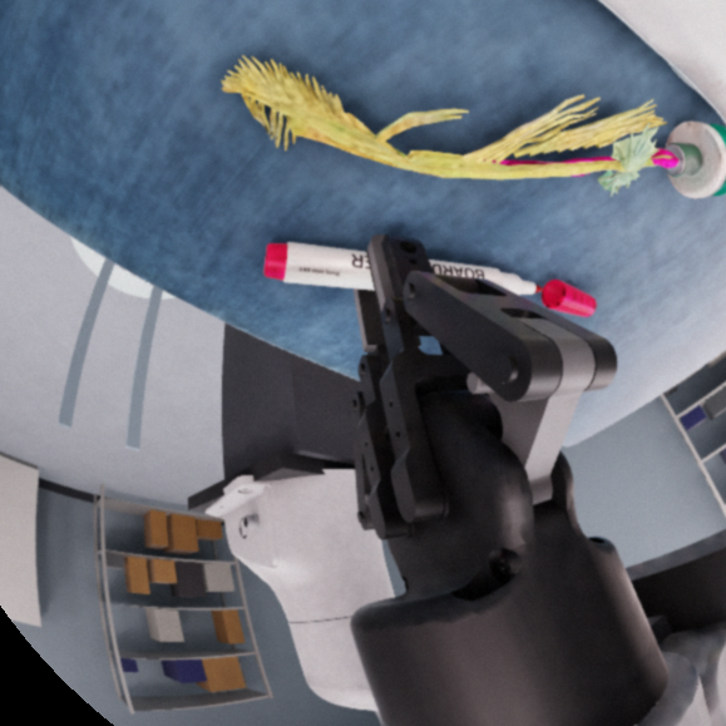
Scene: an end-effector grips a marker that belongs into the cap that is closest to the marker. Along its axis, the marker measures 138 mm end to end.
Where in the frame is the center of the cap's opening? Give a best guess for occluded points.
(553, 293)

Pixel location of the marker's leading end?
(541, 289)

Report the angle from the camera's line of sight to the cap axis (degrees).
37 degrees

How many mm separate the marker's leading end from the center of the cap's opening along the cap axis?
11 mm

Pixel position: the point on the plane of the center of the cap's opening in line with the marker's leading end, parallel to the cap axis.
(553, 293)

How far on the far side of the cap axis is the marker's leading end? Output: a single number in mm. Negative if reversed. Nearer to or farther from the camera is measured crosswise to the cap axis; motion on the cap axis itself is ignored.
-1

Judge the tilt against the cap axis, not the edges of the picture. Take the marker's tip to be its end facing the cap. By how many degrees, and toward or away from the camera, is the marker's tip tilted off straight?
7 degrees, toward the camera.

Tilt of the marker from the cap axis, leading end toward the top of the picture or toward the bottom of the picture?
Up

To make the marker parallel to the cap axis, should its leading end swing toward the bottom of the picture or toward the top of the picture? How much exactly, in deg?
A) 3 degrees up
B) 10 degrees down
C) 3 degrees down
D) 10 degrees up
B

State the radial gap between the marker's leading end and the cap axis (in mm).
1 mm
